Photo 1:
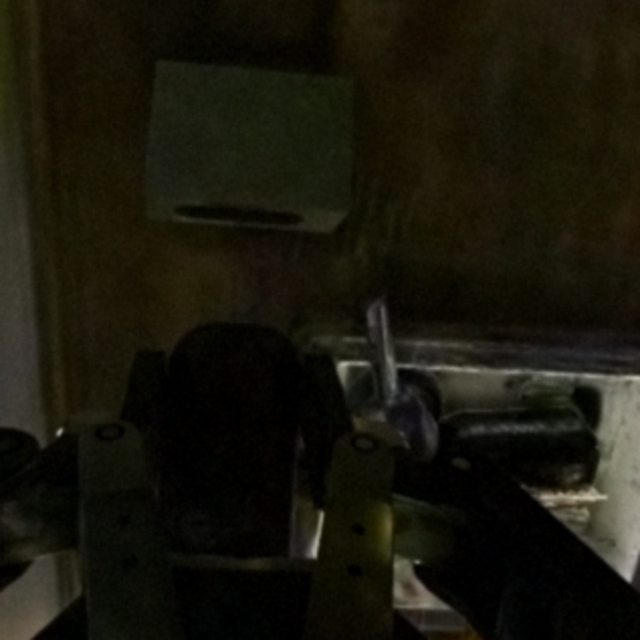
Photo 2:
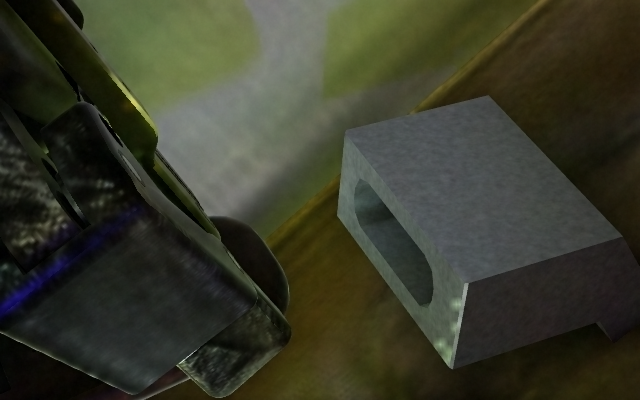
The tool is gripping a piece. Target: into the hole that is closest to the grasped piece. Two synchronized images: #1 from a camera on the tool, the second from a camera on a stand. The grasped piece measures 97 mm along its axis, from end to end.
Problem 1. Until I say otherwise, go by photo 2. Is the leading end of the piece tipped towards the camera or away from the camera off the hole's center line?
Towards
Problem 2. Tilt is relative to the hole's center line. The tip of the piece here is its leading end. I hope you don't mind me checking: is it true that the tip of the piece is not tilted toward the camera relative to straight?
No
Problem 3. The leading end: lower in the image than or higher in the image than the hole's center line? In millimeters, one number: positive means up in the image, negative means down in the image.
3.5
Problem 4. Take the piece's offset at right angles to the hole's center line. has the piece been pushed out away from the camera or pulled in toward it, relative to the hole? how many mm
pulled in toward the camera, 5.9 mm
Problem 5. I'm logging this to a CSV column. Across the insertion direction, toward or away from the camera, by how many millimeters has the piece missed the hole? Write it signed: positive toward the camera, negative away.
5.9
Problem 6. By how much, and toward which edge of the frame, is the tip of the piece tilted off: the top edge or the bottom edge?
8.2° toward the top edge
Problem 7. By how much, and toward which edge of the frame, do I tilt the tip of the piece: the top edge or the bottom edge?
8.2° toward the bottom edge
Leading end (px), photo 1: x=238, y=321
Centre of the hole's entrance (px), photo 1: x=238, y=215
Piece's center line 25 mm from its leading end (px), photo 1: x=231, y=416
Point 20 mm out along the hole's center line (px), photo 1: x=233, y=283
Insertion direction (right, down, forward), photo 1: [0.05, -0.96, 0.29]
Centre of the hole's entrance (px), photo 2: x=392, y=241
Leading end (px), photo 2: x=274, y=258
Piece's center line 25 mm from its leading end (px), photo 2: x=169, y=305
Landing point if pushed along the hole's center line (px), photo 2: x=398, y=224
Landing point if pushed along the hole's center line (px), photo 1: x=245, y=210
